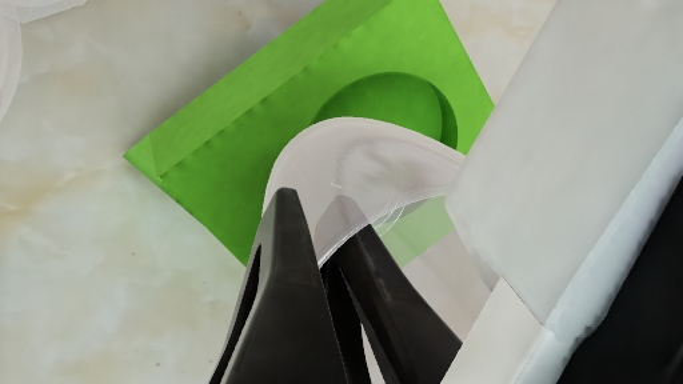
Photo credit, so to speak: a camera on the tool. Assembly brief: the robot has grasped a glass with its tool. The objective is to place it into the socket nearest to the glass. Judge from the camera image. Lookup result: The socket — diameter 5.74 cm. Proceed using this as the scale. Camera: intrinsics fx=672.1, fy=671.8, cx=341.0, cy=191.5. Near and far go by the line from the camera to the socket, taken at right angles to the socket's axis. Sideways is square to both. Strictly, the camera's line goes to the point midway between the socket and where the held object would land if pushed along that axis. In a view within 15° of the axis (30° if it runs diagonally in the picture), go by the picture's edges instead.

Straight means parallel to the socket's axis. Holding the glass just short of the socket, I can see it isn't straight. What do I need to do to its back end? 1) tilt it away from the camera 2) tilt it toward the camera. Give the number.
1
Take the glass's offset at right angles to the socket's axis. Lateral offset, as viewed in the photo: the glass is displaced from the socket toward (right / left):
Left
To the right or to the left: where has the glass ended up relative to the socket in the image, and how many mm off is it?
To the left, 18 mm
